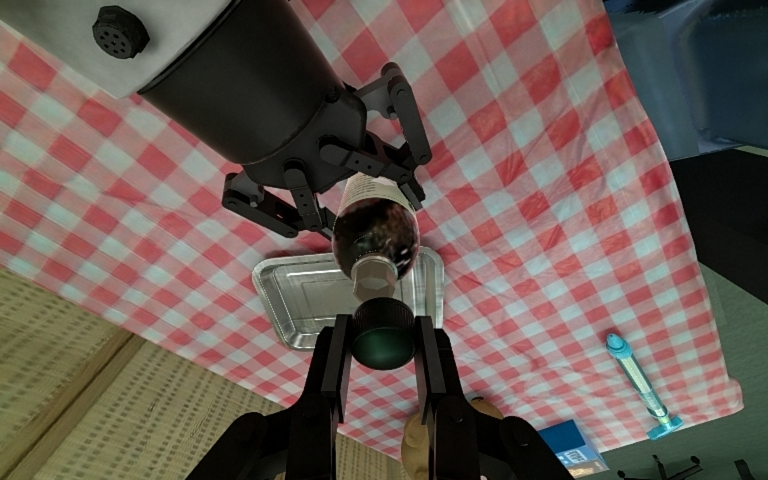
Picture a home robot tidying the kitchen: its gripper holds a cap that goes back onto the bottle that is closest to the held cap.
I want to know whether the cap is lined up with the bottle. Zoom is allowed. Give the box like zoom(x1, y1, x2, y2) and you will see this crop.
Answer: zoom(300, 200, 460, 360)
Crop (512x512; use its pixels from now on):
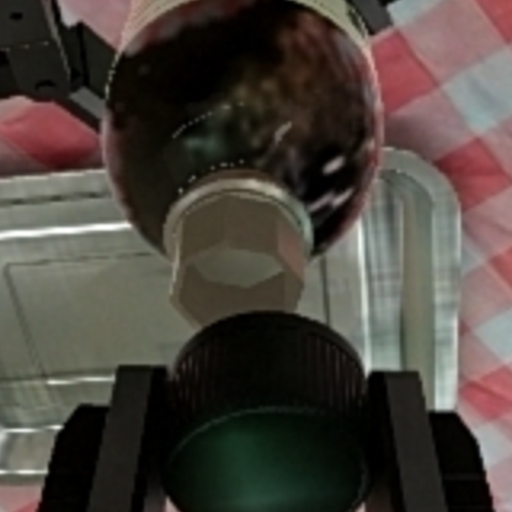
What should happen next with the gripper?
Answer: Swing the cap's back end 3° away from the camera, pivoting on its leading end. Shift the cap 5.3 mm left and 6.0 mm away from the camera. Then push it straight on.
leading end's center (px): [268, 385]
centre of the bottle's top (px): [236, 293]
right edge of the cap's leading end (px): [366, 387]
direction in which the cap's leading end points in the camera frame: [0.00, -0.49, 0.87]
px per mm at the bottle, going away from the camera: 4.2
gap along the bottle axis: 26.5 mm
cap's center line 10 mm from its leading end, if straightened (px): [268, 440]
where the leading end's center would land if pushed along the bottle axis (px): [267, 268]
